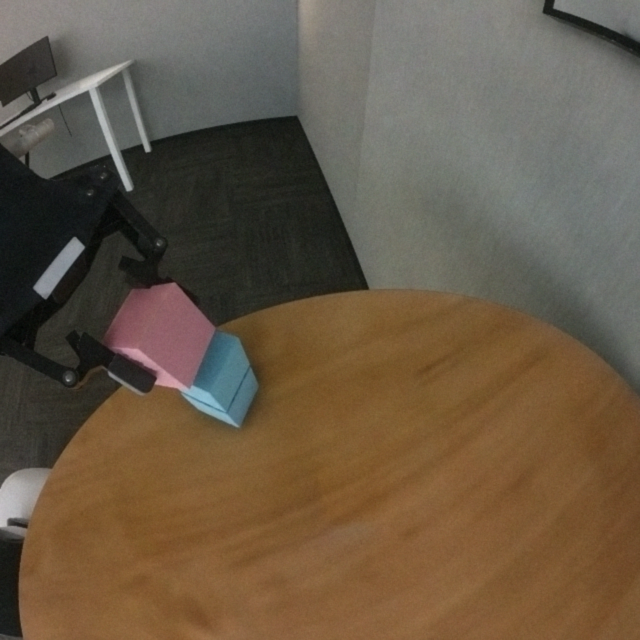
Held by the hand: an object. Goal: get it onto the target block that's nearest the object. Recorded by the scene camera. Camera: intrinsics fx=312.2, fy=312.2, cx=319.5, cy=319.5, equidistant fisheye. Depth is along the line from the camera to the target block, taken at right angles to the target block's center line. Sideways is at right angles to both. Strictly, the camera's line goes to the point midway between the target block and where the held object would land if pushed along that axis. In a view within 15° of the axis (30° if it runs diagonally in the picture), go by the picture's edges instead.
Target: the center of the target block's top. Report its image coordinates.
(196, 352)
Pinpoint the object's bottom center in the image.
(179, 356)
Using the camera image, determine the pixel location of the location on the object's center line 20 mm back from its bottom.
(150, 330)
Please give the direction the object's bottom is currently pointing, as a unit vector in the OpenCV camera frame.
[0.31, 0.59, 0.74]
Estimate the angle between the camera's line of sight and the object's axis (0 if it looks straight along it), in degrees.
54
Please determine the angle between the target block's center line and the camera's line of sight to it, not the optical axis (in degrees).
33
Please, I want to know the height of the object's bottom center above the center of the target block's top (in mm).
7
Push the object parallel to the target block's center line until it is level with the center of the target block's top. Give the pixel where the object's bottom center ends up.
(185, 363)
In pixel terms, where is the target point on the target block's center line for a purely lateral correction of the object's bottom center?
(191, 345)
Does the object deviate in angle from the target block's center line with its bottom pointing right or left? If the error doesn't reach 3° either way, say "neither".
Right
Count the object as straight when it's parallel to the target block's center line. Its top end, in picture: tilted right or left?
left
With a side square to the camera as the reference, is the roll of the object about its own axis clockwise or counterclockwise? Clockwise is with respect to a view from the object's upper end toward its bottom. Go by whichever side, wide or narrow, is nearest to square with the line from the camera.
Counterclockwise
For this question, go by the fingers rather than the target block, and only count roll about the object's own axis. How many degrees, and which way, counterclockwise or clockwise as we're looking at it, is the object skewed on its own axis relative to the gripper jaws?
8 degrees counterclockwise
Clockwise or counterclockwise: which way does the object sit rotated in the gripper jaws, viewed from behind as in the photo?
Counterclockwise
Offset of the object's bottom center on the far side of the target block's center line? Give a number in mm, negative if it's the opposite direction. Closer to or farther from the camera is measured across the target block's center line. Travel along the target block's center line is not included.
-1
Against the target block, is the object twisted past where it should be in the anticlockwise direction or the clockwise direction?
anticlockwise
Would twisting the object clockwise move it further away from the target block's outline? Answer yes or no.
No
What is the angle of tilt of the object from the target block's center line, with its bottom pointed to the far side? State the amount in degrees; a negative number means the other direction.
-18
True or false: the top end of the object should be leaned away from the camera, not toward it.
False
